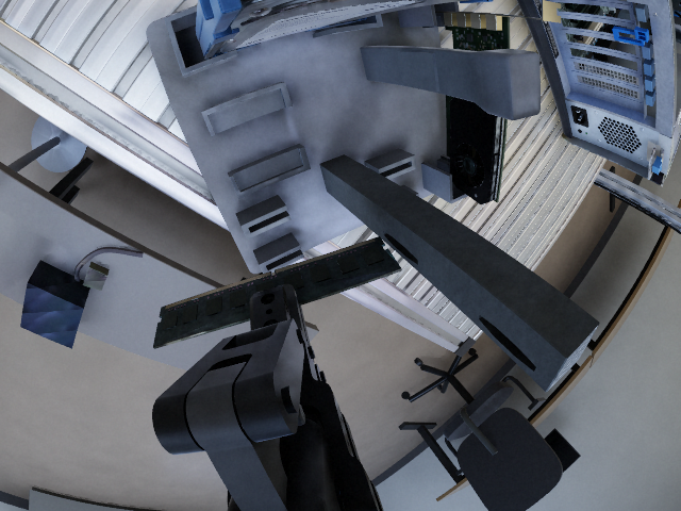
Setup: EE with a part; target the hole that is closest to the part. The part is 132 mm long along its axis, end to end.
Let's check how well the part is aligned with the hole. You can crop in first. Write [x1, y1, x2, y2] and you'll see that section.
[160, 70, 490, 400]
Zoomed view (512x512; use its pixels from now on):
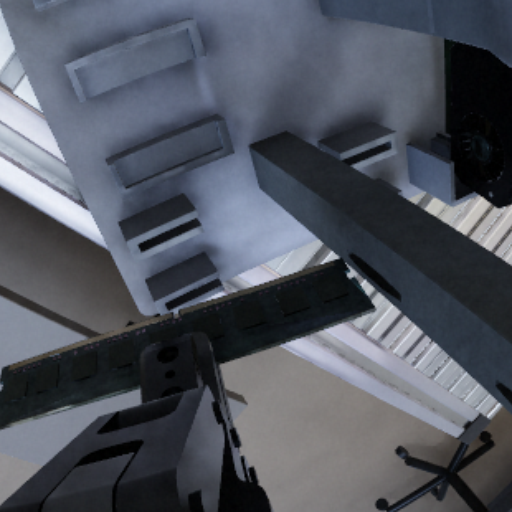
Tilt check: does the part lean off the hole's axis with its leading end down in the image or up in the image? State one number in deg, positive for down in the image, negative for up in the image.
8
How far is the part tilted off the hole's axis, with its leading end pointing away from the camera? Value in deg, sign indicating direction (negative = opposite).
-7
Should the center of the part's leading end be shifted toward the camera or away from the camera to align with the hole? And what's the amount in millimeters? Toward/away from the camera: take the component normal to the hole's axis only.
4.0 mm away
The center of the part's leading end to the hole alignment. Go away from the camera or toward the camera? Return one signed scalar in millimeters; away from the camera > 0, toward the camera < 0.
4.0
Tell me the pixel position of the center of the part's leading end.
[358, 282]
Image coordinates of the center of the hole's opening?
[372, 274]
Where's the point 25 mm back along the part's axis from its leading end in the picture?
[287, 305]
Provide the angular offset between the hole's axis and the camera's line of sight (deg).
67
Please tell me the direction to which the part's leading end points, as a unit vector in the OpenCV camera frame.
[0.95, -0.31, 0.09]
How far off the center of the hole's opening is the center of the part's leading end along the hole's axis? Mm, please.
7.7 mm
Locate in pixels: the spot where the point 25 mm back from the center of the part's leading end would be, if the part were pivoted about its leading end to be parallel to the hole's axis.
[292, 314]
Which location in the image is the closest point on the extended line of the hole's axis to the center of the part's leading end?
[353, 283]
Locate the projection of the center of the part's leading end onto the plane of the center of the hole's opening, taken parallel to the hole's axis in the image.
[377, 273]
